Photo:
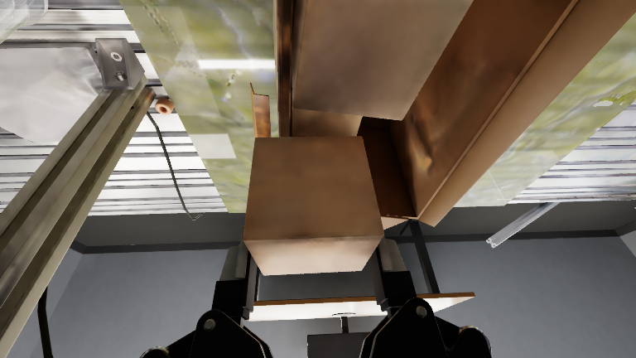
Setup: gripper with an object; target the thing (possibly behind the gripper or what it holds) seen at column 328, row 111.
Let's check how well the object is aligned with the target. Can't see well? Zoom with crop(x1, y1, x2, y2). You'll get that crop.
crop(150, 10, 470, 330)
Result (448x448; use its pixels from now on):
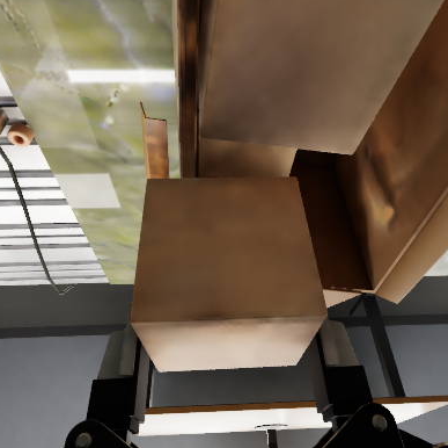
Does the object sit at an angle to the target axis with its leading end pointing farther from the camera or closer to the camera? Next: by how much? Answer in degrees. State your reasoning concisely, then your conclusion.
If it were straight, the object would be seen about 51° from end-on
It's seen about 52° from end-on
Its tail end leans 52 - 51 = 1° farther from the camera, so its leading end points closer to the camera
=> Closer, 1°
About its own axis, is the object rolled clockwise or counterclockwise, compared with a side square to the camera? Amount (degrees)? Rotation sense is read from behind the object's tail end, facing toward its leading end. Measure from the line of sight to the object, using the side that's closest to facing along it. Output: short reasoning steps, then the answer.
Across its leading end, its midline runs from [156, 221] to [287, 219]
Square to the camera, that would run from [157, 223] to [287, 217]
So it's rolled about 2° clockwise
=> Clockwise, 2°
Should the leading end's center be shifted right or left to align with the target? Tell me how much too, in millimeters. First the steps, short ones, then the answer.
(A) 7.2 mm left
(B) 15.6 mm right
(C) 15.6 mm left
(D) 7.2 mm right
Leading end at [222, 220], target at [249, 141]
Gap along the axis ≈ 58.5 mm
Pushed straight on, it lands at [220, 135]
Its miss has a component of 28.6 px left
Scale that way ≈ 1.83 px/mm
Offset = 28.6 / 1.83 = 15.6 mm
=> B
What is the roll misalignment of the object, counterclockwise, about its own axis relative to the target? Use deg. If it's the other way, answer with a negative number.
3
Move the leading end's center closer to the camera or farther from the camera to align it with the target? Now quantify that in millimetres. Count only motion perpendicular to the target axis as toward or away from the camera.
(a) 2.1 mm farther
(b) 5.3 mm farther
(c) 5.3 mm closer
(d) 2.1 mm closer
b
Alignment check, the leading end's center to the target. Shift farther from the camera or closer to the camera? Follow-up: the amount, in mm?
Farther, 5.3 mm
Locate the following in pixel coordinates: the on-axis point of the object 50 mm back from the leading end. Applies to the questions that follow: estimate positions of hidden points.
[227, 330]
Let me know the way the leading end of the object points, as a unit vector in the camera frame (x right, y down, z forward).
[-0.06, -0.82, 0.57]
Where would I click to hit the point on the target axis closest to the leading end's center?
[258, 225]
